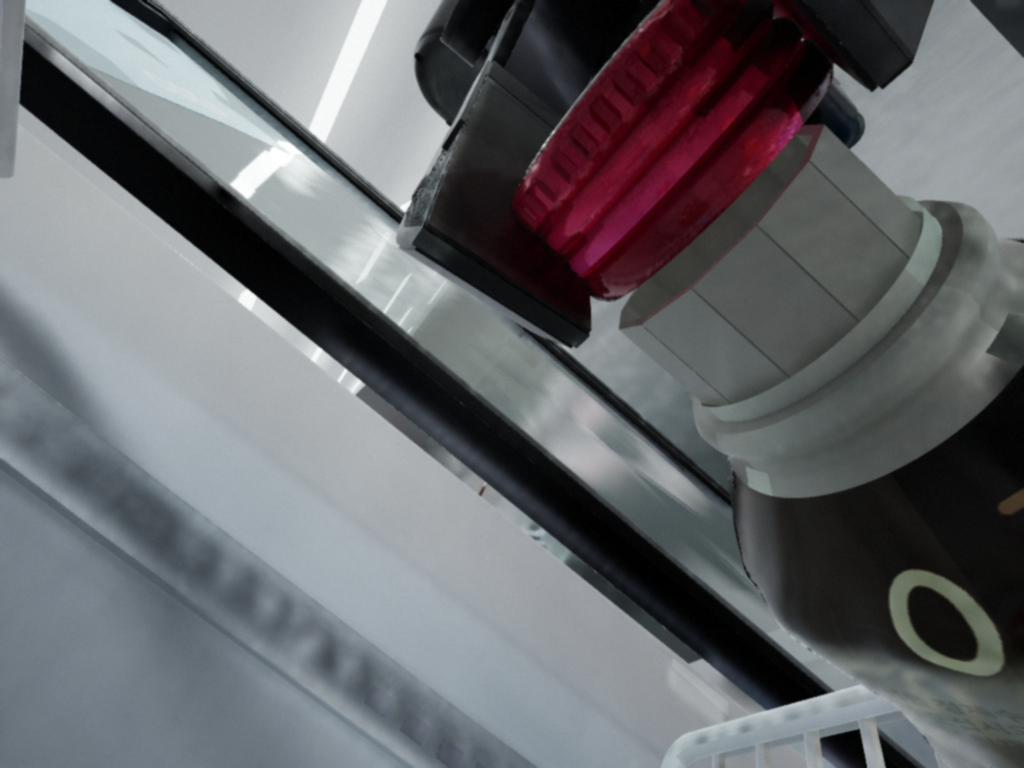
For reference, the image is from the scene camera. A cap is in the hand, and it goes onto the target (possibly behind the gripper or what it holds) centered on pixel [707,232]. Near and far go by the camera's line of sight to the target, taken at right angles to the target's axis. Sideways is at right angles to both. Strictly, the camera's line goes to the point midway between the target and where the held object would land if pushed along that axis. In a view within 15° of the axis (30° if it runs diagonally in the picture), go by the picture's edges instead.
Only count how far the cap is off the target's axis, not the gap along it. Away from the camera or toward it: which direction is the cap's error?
Away from the camera.
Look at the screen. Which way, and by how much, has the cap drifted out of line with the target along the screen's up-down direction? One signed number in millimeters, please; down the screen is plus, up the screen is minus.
-3 mm
